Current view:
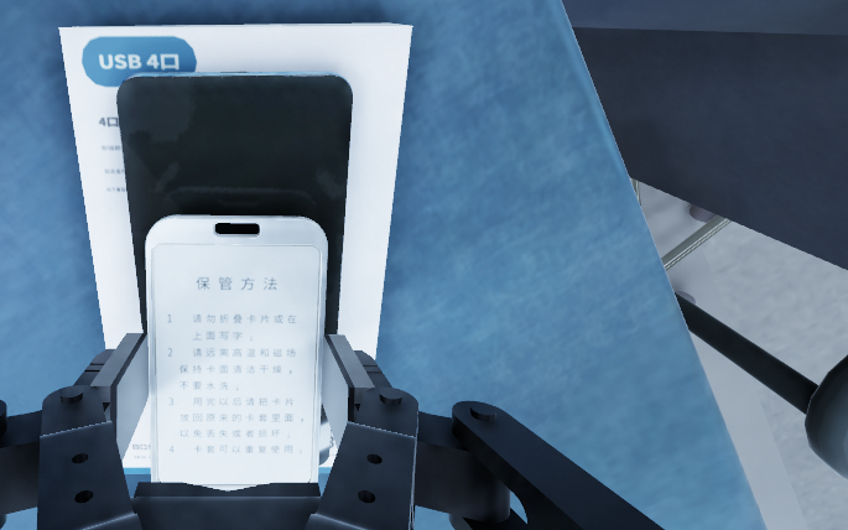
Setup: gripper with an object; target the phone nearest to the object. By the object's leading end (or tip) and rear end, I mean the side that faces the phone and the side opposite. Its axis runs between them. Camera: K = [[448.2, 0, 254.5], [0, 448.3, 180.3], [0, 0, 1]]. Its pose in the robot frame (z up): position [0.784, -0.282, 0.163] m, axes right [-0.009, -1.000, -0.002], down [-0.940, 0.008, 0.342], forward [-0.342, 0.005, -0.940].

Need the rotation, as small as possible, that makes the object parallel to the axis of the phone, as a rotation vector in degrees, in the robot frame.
[-1, -11, 0]
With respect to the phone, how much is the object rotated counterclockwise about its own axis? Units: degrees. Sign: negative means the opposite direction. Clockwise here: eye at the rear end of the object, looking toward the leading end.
-1.5
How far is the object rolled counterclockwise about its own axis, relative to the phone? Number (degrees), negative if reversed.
-1.5
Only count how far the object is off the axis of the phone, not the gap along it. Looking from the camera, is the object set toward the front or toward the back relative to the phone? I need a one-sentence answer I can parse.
It is set toward the back.
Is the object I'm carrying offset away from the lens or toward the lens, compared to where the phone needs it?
It's offset away from the lens.
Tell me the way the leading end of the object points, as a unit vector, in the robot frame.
[-0.19, 0.02, -0.98]
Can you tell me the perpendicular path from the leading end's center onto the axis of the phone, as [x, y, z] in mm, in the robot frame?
[6.2, -0.6, 0.0]
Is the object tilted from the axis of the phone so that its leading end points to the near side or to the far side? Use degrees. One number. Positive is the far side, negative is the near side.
+10.9
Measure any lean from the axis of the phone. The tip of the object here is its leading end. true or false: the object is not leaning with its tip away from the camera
false
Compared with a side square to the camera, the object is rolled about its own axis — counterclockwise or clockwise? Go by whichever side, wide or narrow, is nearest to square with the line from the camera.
Counterclockwise
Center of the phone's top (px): [239, 305]
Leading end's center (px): [236, 357]
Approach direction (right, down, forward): [0.00, -0.34, 0.94]
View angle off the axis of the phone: 35.6°
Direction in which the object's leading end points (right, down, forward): [-0.02, -0.16, 0.99]
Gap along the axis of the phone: 19.1 mm
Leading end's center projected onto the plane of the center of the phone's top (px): [238, 319]
